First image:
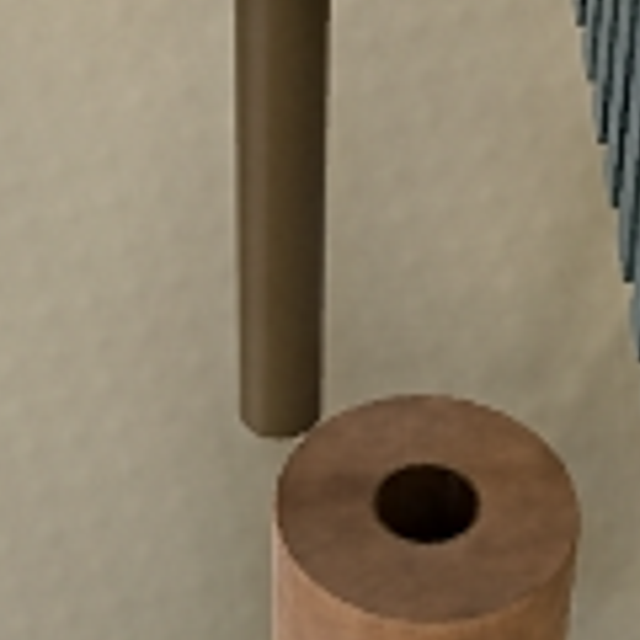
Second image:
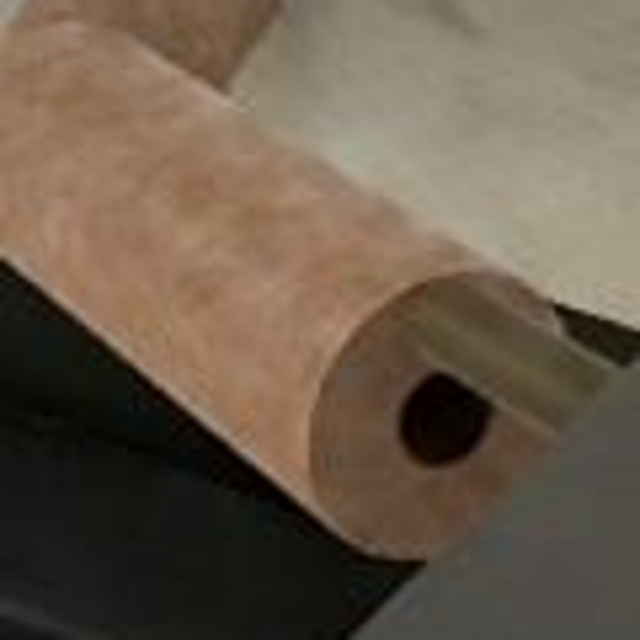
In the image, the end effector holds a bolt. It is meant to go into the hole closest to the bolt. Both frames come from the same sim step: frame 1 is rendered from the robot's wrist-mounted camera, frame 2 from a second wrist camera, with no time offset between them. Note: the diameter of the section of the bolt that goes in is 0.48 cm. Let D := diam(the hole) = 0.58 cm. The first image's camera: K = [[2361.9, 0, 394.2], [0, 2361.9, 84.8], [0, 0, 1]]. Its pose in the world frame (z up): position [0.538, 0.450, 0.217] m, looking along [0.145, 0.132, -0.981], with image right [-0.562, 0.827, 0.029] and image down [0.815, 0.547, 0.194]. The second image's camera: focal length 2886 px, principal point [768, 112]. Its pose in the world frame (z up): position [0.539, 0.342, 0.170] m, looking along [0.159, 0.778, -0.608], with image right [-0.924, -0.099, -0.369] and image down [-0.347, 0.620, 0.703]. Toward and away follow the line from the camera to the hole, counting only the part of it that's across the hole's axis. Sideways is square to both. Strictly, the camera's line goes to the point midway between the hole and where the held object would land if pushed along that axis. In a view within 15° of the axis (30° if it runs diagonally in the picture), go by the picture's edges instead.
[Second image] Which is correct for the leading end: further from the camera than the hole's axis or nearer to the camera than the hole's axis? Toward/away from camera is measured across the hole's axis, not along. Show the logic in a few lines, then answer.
The second image: leading end at [444, 318], hole at [446, 417]
The first image: leading end at [280, 414], hole at [426, 503]
Let g be the gap along the axis, d the offset away from the second image's camera, and s the offset downward in the second image
s ≈ -4.4 mm
In the second image it looks -3.2 mm out along the axis: 0.6 g + 0.8 d + 0.02 s = -3.2
In the first image it looks -8.6 mm across the axis (right is positive): 0.94 d + 0.33 s = -8.6
Solving: g = 5.0 mm, d = -7.6 mm
Answer: nearer

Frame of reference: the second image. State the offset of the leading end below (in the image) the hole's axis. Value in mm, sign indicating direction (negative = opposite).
-4.4

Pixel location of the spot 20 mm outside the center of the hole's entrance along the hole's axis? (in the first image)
[440, 241]

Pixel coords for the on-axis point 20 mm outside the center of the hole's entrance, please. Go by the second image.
[636, 553]

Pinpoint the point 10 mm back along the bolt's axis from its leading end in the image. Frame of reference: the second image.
[544, 378]

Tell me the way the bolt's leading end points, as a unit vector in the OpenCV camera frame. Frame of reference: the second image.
[-0.60, -0.25, 0.76]

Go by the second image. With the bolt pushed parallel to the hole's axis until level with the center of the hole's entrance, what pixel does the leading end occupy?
[402, 290]

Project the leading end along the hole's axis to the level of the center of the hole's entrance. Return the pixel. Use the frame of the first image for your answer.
[280, 472]
